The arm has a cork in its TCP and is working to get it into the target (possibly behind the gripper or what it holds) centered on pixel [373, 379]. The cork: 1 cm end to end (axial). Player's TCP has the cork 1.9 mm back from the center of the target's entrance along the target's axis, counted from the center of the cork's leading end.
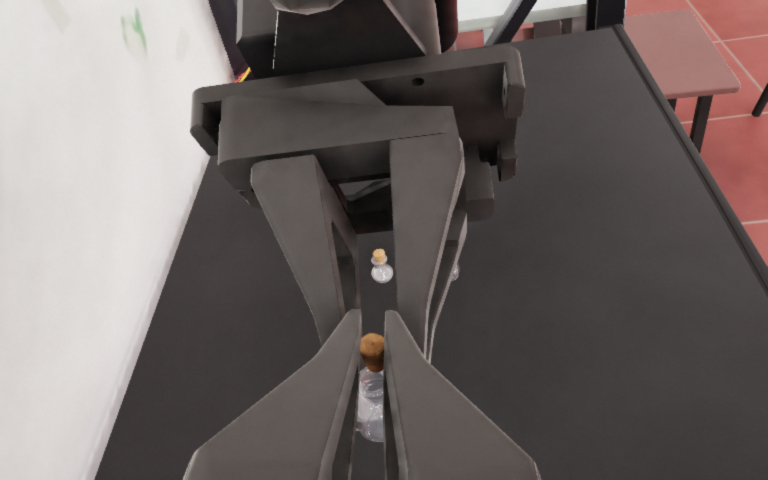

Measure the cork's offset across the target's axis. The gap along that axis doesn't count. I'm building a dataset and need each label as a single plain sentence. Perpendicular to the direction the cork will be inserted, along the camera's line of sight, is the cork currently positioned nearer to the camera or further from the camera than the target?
It is positioned further from the camera.
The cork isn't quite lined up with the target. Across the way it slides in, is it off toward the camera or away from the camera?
away
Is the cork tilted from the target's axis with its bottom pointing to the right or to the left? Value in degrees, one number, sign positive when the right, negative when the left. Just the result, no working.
0
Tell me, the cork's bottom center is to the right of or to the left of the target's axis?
Right
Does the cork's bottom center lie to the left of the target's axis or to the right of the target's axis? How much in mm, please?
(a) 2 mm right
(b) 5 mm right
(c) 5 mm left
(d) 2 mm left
a
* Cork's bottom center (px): (377, 366)
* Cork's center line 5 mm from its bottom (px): (374, 354)
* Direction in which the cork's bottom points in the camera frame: [0.15, 0.73, 0.67]
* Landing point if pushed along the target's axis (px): (378, 370)
